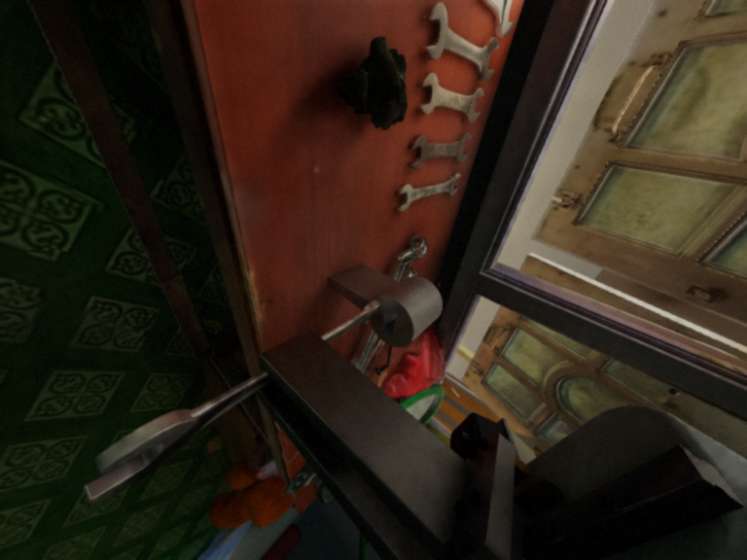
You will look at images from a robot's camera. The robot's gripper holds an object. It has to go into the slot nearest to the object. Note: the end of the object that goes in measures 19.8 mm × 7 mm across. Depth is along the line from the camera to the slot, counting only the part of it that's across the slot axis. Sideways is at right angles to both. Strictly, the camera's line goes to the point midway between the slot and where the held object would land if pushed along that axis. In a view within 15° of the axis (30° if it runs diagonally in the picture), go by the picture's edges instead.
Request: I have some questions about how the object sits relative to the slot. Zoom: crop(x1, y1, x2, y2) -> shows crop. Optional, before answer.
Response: crop(300, 270, 420, 390)
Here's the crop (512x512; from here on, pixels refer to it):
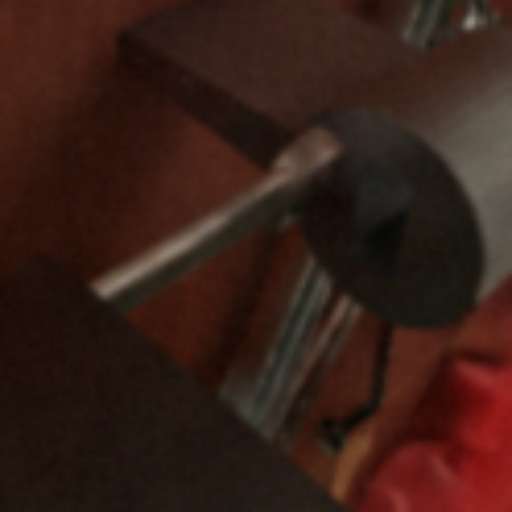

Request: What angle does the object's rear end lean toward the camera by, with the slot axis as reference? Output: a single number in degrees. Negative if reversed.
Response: 13

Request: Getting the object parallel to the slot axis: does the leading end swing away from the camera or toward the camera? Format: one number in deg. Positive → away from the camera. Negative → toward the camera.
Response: -13

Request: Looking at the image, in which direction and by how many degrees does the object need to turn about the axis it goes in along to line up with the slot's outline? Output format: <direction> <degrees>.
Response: counterclockwise 16

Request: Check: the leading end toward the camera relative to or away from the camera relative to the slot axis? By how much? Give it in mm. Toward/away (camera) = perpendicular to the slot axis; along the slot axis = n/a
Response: 1 mm away

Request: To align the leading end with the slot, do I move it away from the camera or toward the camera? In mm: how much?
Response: 1 mm toward

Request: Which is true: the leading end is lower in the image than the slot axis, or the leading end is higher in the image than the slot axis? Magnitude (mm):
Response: 14 mm higher

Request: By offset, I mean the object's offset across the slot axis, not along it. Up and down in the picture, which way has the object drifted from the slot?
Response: Up

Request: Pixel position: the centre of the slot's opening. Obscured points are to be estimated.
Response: [379, 220]

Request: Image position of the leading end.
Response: [325, 162]

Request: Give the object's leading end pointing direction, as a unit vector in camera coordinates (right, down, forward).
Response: [0.51, -0.21, 0.83]

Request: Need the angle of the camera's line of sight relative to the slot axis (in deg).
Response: 48

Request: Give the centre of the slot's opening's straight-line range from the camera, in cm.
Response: 19.0 cm

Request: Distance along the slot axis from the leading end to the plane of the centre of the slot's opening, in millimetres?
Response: 2 mm

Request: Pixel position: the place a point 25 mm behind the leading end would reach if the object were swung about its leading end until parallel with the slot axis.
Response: [231, 221]

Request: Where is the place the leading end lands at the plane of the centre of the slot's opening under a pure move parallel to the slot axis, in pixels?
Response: [332, 158]

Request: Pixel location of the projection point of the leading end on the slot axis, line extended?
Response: [372, 225]
